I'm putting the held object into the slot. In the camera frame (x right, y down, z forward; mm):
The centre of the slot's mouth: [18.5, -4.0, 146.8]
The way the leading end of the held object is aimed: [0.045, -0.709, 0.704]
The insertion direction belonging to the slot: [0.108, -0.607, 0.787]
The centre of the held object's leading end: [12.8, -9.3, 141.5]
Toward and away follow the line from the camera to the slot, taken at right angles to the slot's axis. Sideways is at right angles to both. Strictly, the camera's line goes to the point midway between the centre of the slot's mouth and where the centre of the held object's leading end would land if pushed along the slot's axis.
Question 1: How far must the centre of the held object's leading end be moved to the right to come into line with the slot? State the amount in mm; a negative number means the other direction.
5

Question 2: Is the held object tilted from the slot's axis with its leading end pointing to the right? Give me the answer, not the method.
No

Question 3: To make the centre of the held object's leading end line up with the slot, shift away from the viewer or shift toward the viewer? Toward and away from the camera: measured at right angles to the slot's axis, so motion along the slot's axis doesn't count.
Away

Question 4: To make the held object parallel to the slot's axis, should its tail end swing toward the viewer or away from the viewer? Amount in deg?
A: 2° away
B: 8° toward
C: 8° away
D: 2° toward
B
